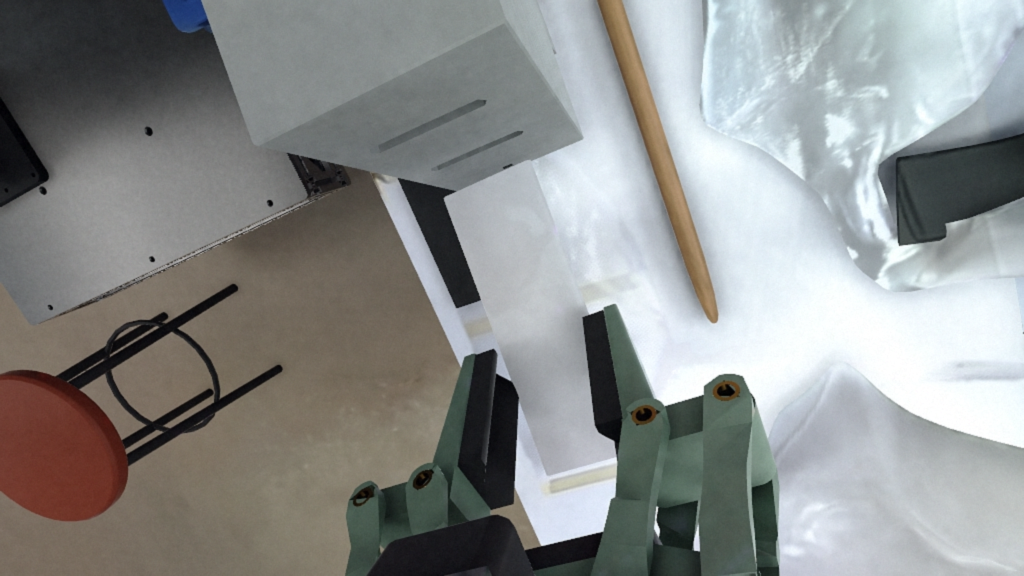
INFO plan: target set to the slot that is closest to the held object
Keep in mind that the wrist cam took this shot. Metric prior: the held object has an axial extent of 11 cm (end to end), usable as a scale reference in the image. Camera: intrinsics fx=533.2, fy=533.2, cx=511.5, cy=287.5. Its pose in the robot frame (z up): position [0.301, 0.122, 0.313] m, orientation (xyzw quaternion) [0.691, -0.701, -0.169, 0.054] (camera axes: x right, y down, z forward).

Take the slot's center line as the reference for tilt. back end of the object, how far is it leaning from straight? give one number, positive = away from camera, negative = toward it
-3°
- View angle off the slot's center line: 76°
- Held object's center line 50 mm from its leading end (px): (533, 306)
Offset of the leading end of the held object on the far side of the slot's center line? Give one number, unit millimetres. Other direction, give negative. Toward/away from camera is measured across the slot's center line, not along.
-0.8
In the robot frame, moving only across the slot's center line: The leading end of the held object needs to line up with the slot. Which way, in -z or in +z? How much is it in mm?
-z, 0.8 mm
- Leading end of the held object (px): (485, 179)
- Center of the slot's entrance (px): (476, 151)
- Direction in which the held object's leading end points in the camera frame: [-0.35, -0.94, 0.04]
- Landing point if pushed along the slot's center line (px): (475, 150)
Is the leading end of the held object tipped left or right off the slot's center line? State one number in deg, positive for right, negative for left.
-1
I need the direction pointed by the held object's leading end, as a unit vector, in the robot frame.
[0.89, 0.36, -0.27]
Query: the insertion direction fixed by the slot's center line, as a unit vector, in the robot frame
[0.91, 0.34, -0.23]
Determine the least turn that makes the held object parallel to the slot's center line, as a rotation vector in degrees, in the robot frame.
[1, -2, -1]
